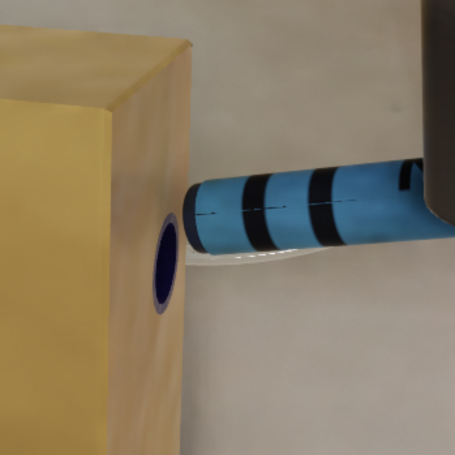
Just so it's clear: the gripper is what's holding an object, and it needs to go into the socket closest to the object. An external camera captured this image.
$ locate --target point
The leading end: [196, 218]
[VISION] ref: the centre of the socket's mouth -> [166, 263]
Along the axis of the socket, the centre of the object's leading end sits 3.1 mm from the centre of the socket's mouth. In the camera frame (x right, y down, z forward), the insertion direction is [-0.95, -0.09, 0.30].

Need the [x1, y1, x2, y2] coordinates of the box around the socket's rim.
[155, 222, 176, 304]
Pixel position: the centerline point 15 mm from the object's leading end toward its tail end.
[332, 206]
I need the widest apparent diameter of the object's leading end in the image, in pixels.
71
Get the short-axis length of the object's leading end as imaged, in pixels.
30
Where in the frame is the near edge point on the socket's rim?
[156, 262]
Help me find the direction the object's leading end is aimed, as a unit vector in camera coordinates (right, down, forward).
[-0.86, 0.12, 0.50]
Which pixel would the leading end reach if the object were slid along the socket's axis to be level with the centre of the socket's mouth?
[167, 215]
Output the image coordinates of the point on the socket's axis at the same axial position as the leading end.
[194, 267]
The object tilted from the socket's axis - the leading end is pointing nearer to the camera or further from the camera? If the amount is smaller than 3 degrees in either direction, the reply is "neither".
Further
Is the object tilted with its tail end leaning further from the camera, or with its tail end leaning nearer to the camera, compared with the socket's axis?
Nearer
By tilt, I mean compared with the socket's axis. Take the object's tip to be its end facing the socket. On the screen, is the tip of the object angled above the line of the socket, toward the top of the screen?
No
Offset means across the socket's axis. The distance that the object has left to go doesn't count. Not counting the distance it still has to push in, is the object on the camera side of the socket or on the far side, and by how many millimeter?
On the camera side, 2.0 mm.
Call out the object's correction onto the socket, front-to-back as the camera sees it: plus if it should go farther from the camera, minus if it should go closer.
+2.0 mm
